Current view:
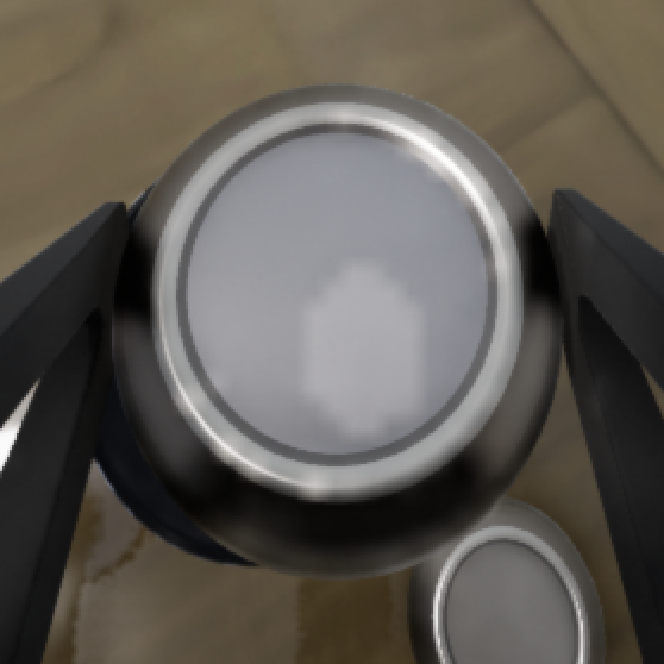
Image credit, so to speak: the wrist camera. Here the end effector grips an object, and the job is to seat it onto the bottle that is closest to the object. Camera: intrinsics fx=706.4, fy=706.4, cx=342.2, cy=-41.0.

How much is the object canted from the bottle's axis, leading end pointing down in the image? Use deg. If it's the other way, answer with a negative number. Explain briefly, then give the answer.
Leading end at (337, 294)
10 mm back along its center line: (337, 276)
If it were straight, that would be at (337, 284)
The difference has a component of 8.5 px up in the image
At about 7.93 px/mm, that's 8.5 / 7.93 = 1.1 mm
Its tail end leans asin(1.1 / 10) = 6° that way, so its leading end points down in the image
So: 6
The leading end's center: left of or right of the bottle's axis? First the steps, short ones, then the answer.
Leading end at (337, 294), bottle at (266, 319)
Gap along the axis ≈ 7.0 mm
Pushed straight on, it lands at (338, 299)
Its miss has a component of 70.9 px right
Scale that way ≈ 6.4 px/mm
Offset = 70.9 / 6.4 = 11.1 mm
So: Right
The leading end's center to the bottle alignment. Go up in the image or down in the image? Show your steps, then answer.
Leading end at (337, 294), bottle at (266, 319)
Gap along the axis ≈ 7.0 mm
Pushed straight on, it lands at (338, 299)
Its miss has a component of 19.8 px up in the image
Scale that way ≈ 7.11 px/mm
Offset = 19.8 / 7.11 = 2.8 mm
So: Down
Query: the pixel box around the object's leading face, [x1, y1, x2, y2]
[118, 98, 555, 580]
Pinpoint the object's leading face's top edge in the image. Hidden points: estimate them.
(338, 98)
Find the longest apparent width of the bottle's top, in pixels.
438
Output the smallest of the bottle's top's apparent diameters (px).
379
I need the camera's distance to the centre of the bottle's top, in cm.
12.4 cm
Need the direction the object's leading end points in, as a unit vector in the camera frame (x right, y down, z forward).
[0.00, 0.62, 0.79]
